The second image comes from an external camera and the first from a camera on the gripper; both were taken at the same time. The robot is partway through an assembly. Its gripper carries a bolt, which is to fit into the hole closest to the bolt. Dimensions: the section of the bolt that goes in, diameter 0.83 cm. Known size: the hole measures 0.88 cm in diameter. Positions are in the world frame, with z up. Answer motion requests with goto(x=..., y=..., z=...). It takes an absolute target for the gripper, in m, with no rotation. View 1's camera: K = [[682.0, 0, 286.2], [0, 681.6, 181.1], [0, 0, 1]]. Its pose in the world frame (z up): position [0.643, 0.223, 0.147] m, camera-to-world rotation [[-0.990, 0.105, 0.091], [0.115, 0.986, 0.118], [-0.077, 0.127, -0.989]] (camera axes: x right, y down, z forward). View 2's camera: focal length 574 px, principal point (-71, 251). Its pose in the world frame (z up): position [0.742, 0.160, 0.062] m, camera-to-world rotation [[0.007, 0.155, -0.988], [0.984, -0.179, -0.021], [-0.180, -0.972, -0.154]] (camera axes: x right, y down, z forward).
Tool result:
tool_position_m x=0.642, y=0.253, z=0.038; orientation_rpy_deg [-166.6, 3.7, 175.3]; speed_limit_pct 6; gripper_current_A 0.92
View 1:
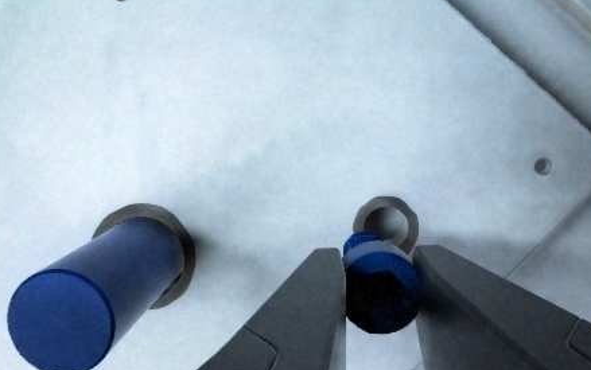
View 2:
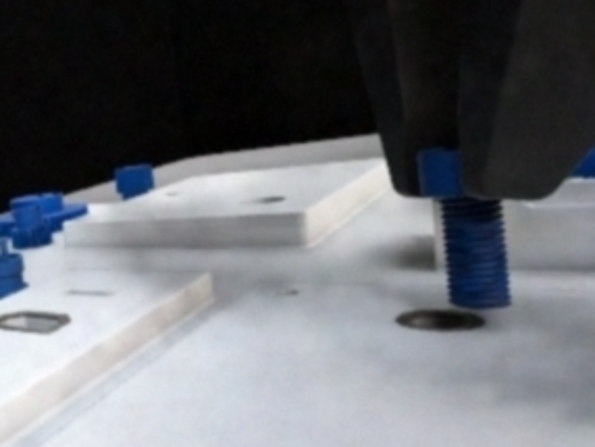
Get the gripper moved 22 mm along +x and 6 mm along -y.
goto(x=0.664, y=0.247, z=0.038)
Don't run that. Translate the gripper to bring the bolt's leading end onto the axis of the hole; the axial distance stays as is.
goto(x=0.637, y=0.250, z=0.038)
